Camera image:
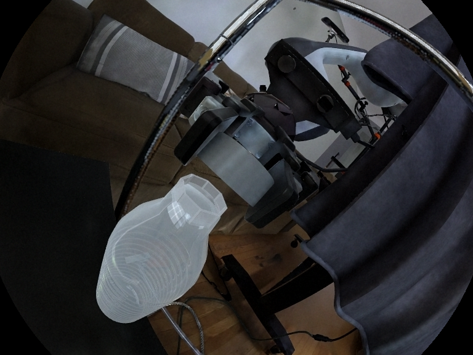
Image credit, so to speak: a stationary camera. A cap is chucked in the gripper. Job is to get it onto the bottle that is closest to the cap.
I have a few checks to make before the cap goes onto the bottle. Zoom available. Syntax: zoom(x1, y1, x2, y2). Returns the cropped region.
zoom(150, 140, 270, 260)
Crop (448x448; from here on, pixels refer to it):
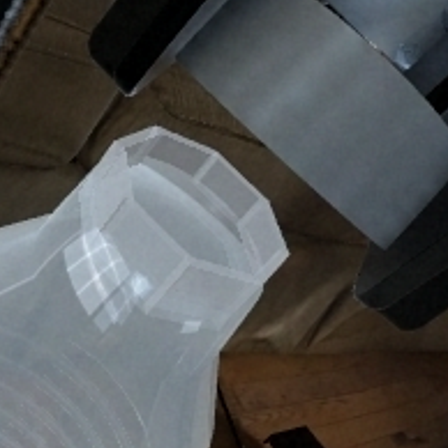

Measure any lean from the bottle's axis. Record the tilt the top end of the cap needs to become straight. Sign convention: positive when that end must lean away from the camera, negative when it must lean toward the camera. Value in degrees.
-22°

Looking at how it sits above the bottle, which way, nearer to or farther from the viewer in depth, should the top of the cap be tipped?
Toward the viewer

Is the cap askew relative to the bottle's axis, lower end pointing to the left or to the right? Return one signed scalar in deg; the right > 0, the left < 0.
-2

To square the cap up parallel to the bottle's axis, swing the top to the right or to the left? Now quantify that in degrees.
2° left

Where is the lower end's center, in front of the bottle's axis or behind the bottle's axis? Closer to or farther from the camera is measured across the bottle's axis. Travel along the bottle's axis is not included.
in front

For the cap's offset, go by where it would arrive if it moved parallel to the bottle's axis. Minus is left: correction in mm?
-2.9 mm

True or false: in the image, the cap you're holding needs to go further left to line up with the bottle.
True
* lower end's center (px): [279, 153]
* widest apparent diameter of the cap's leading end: 286 px
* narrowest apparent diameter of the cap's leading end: 7 px
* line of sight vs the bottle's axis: 60°
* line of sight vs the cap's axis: 89°
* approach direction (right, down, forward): [-0.63, 0.70, 0.33]
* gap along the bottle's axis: 11.9 mm
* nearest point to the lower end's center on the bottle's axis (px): [266, 127]
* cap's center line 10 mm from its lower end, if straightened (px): [341, 83]
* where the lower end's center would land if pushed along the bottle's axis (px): [214, 227]
